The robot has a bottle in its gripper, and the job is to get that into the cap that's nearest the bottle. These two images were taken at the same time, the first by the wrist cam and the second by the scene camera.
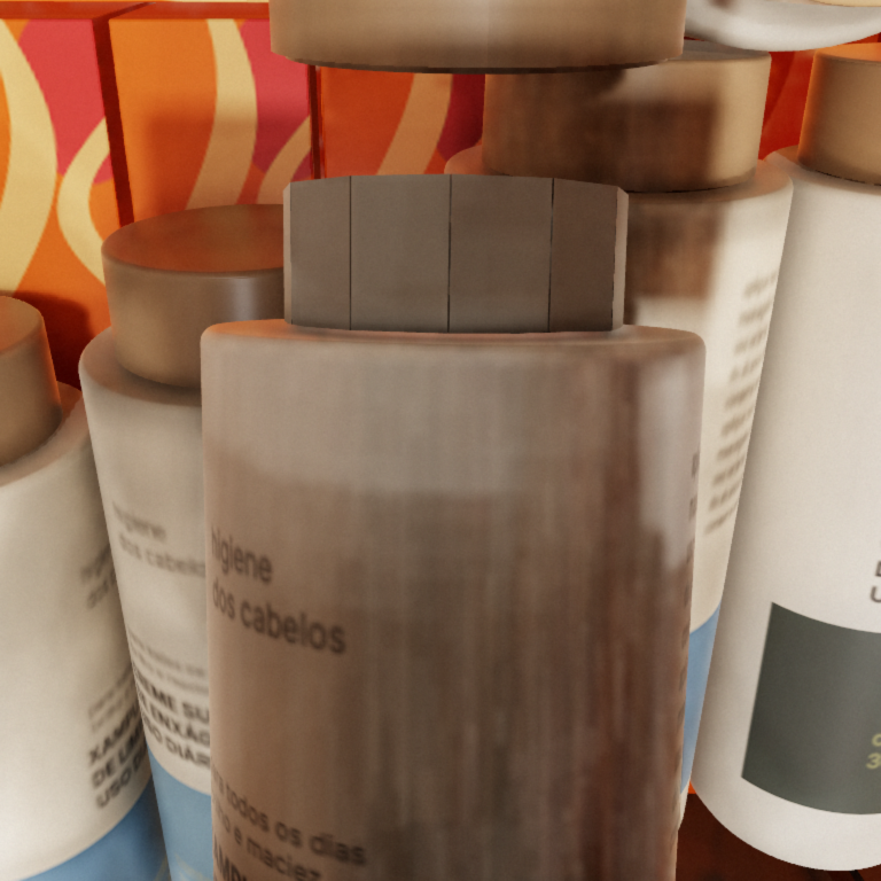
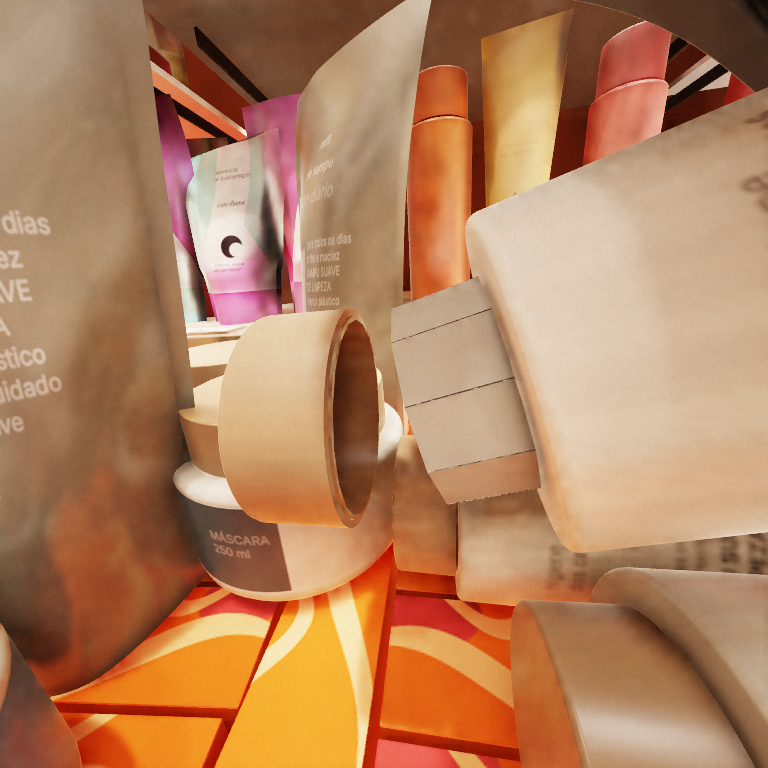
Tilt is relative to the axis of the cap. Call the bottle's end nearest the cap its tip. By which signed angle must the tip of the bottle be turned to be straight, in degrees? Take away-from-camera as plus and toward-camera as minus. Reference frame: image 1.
-16°
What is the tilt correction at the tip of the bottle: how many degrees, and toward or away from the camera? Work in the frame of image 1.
16° toward the camera
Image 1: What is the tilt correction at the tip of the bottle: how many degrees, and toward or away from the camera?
16° toward the camera
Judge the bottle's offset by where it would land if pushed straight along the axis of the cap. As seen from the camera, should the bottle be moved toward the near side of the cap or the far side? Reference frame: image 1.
far
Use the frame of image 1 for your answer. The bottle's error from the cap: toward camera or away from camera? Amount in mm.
Toward camera, 4 mm.
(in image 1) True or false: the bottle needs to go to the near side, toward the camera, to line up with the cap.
False
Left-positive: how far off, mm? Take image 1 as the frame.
2 mm
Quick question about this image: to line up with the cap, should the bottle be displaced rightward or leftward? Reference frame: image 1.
It should be displaced rightward.
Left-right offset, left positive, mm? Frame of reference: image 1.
2 mm
